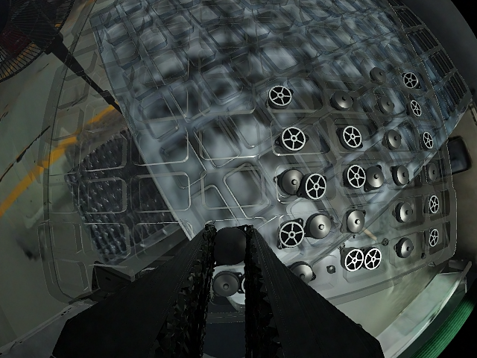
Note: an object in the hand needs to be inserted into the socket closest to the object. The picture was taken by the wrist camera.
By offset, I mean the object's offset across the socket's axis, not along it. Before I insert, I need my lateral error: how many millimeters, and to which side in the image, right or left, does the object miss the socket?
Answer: 4 mm, left
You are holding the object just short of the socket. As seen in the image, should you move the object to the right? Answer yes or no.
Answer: Yes
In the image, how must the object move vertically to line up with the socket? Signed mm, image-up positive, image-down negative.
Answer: -2 mm
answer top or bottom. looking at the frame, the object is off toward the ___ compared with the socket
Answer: top
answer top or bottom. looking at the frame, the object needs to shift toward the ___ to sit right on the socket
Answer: bottom
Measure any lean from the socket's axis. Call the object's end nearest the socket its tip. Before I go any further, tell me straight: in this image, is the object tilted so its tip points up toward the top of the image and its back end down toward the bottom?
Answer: No
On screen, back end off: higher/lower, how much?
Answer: Higher, 8°
